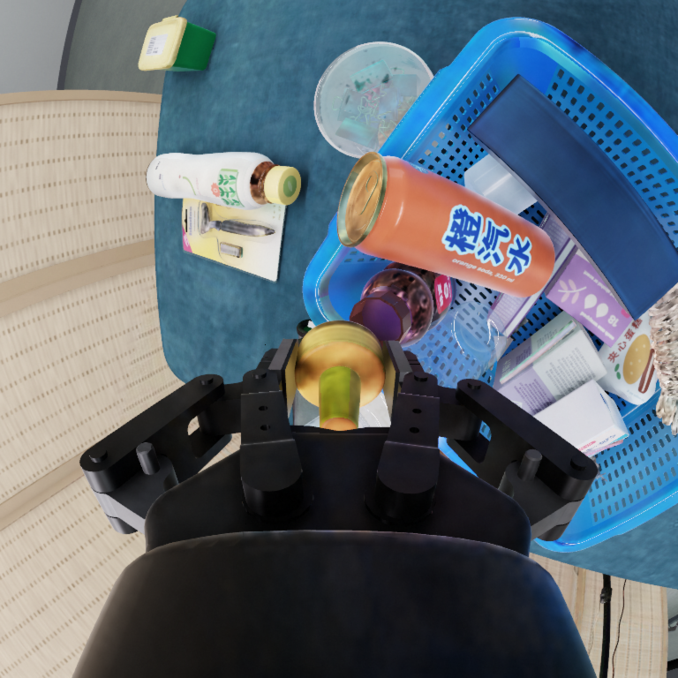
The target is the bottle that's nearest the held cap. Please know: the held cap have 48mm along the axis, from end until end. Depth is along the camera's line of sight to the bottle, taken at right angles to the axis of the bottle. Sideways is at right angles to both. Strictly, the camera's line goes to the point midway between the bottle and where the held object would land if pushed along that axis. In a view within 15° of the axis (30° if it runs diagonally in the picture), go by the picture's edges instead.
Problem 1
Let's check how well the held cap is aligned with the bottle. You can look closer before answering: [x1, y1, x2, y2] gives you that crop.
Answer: [220, 210, 490, 480]
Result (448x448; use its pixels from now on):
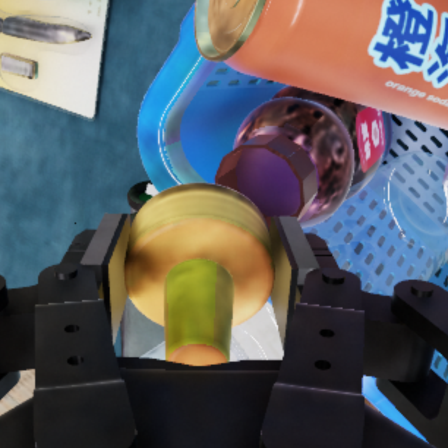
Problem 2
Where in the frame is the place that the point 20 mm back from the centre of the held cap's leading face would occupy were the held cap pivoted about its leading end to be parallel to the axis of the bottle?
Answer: [164, 269]
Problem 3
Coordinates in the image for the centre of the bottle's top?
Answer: [257, 191]
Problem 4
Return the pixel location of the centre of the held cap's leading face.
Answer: [199, 240]
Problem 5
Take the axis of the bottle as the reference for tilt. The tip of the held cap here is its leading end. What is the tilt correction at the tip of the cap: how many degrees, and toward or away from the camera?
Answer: 12° toward the camera
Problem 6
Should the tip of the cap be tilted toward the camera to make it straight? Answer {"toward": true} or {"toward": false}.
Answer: {"toward": true}
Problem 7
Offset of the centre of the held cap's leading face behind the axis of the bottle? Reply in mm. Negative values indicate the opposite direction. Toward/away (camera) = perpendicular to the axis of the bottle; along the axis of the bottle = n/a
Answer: 0.4
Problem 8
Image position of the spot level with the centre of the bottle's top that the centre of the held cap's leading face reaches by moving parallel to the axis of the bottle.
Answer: [257, 192]
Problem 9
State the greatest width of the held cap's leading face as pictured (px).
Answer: 138
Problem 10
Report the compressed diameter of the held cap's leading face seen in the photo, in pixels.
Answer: 112
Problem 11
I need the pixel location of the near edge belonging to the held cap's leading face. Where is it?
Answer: [245, 194]
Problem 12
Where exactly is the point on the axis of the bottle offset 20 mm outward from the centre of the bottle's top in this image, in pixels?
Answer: [234, 210]
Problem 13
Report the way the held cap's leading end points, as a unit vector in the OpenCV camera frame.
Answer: [0.01, -0.55, 0.83]
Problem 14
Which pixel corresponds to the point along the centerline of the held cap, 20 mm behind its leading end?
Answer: [198, 285]
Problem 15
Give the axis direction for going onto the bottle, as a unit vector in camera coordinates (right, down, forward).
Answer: [0.48, -0.36, 0.80]
